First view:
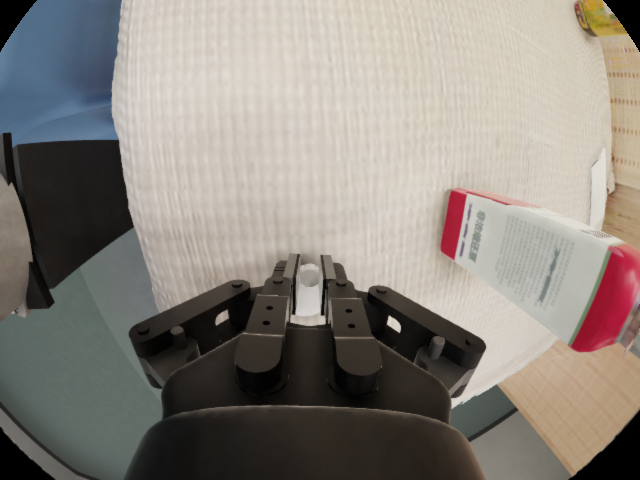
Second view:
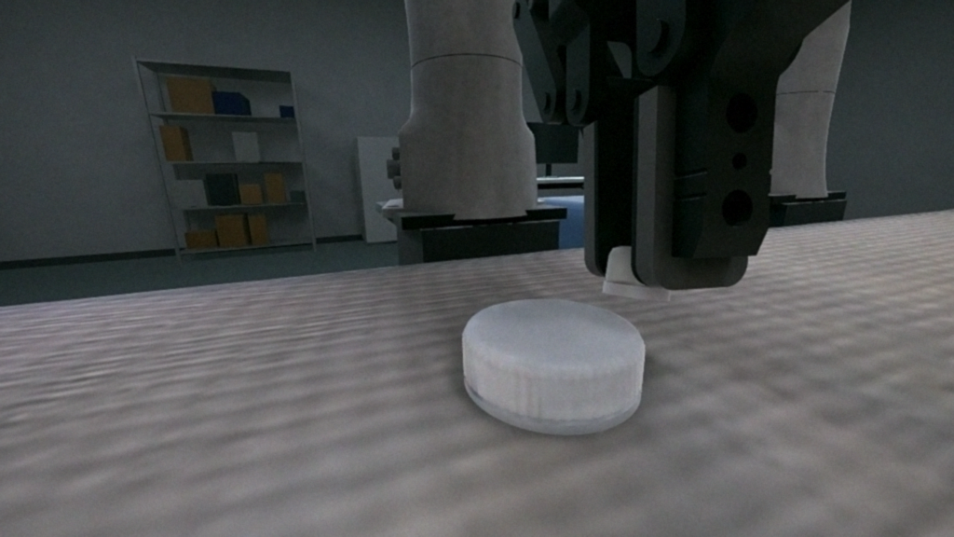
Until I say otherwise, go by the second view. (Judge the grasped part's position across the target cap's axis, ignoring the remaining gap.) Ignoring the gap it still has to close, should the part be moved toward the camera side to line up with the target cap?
Yes

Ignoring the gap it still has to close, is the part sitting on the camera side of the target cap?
No

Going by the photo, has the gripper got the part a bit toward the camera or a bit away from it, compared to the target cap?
A bit away from the camera, 10.6 mm.

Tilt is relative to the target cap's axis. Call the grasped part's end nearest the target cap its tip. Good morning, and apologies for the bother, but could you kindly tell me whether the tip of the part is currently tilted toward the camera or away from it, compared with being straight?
Toward

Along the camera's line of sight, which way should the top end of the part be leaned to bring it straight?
Toward the camera

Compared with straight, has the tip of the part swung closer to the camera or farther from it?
closer

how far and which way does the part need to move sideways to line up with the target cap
17.4 mm left

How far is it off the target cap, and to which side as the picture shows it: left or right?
17.4 mm to the right

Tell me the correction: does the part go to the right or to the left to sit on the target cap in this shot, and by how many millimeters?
To the left, 17.4 millimeters

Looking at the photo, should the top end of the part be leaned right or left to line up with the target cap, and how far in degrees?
Left, 3°

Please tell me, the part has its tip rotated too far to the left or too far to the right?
Too far to the left.

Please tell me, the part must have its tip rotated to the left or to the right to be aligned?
To the right.
